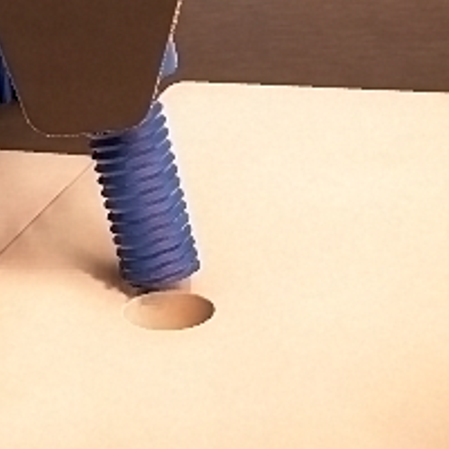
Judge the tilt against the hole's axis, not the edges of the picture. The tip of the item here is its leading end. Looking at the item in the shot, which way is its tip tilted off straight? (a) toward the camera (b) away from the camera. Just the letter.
a

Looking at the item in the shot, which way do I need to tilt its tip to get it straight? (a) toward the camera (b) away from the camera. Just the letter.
b

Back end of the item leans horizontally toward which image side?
Left

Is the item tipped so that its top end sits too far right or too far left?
left

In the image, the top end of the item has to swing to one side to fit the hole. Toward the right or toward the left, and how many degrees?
Toward the right, 11°

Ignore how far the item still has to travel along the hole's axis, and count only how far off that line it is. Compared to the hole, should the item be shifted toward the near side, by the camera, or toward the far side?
Toward the near side, 5.0 mm.

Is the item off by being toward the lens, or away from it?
Away from the lens, 5.0 mm.

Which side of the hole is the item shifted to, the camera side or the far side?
The far side, 5.0 mm.
